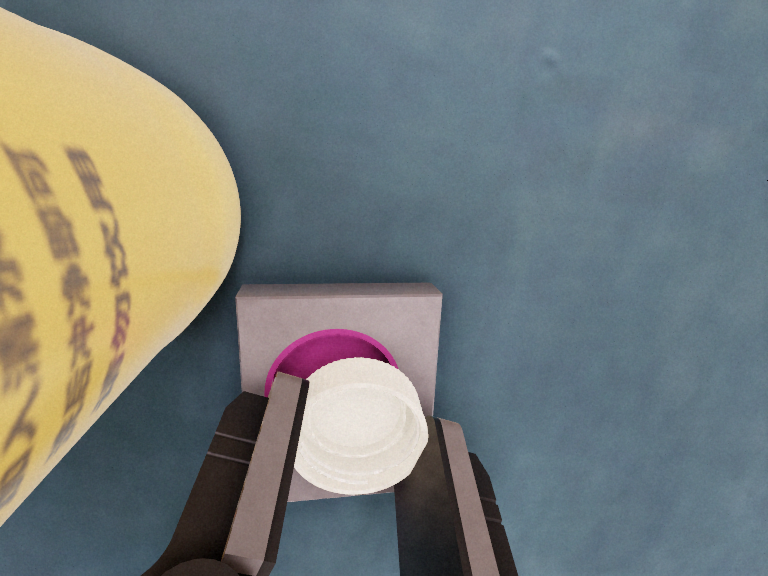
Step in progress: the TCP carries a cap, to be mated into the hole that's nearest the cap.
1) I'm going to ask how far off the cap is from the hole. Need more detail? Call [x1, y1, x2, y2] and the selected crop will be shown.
[230, 250, 510, 530]
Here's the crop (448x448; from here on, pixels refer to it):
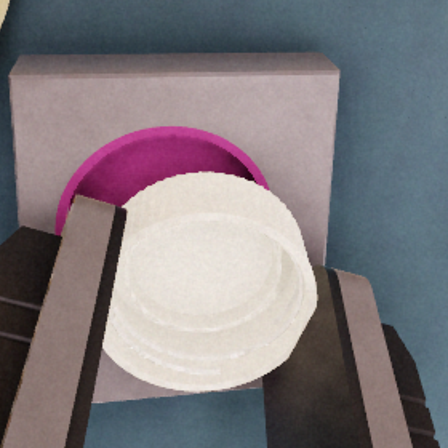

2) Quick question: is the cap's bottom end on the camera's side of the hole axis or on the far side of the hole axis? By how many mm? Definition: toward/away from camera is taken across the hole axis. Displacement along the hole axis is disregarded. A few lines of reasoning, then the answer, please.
Leading end at (202, 254), hole at (167, 227)
Gap along the axis ≈ 7.3 mm
Pushed straight in, it lands at (198, 228)
Its miss has a component of 5.8 px away from the camera
Scale that way ≈ 5.7 px/mm
Offset = 5.8 / 5.7 = 1.0 mm
Answer: 1.0 mm to the far side

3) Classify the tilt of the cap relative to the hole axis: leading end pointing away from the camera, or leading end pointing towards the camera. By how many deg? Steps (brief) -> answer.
Leading end at (202, 254)
10 mm back along its center line: (204, 303)
If it were straight, that would be at (210, 296)
The difference has a component of 6.5 px away from the camera
At about 6.46 px/mm, that's 6.5 / 6.46 = 1.0 mm
Its tail end leans asin(1.0 / 10) = 6° that way, so its leading end points towards the camera
Answer: 6° towards
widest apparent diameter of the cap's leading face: 201 px
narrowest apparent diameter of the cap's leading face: 162 px
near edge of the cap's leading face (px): (191, 168)
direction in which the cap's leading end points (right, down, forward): [-0.08, -0.39, 0.92]
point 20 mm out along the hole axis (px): (175, 309)
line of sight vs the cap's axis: 39°
